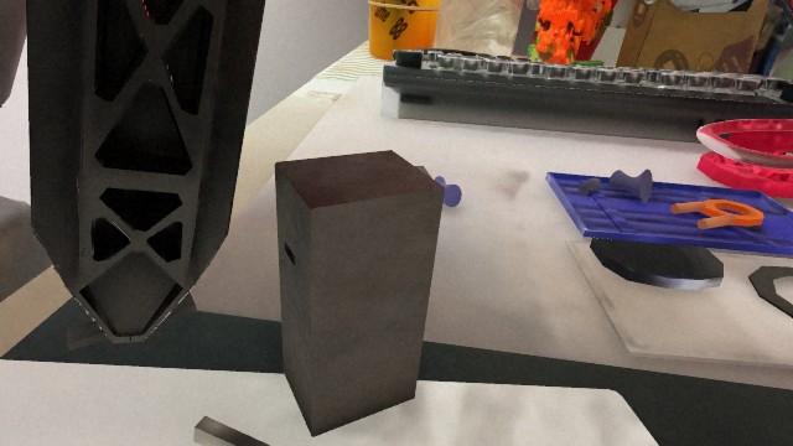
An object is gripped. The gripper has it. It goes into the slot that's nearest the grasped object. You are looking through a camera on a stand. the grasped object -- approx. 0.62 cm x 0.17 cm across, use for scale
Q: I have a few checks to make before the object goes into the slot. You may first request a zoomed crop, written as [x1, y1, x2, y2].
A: [10, 126, 330, 446]
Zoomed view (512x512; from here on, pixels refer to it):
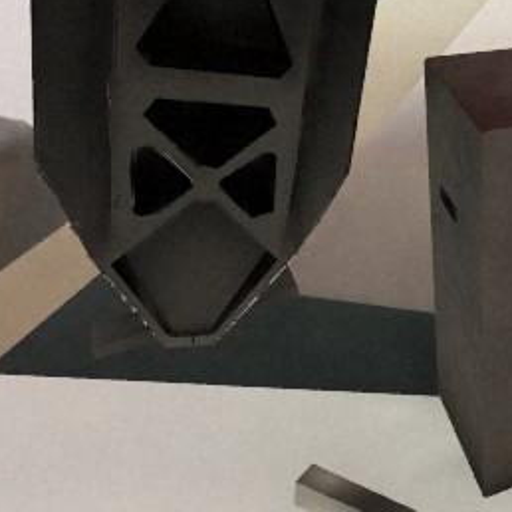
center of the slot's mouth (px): (447, 202)
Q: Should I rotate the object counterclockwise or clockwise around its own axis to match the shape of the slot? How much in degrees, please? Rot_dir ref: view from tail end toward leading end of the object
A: clockwise, 7.5 degrees
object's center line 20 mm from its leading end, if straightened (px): (121, 319)
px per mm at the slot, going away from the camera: 1.8
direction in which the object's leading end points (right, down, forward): [0.87, -0.26, 0.43]
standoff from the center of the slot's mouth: 20 mm
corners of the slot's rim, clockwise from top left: (439, 182), (455, 207), (455, 224), (440, 198)
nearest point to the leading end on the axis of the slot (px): (289, 234)
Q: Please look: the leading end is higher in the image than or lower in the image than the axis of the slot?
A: lower
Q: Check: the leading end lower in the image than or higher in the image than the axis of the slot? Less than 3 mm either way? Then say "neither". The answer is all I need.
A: lower
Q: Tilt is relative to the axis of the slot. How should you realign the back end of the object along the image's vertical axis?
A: Tilt it up
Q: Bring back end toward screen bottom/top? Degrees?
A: Toward screen top, 5.2°
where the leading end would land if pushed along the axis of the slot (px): (443, 246)
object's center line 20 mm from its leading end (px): (125, 333)
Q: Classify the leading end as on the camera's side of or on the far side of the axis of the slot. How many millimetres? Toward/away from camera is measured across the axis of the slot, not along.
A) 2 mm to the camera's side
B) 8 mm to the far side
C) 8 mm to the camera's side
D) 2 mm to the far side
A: B
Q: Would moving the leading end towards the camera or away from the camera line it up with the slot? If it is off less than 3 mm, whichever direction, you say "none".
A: towards
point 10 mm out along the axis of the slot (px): (374, 217)
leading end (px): (295, 280)
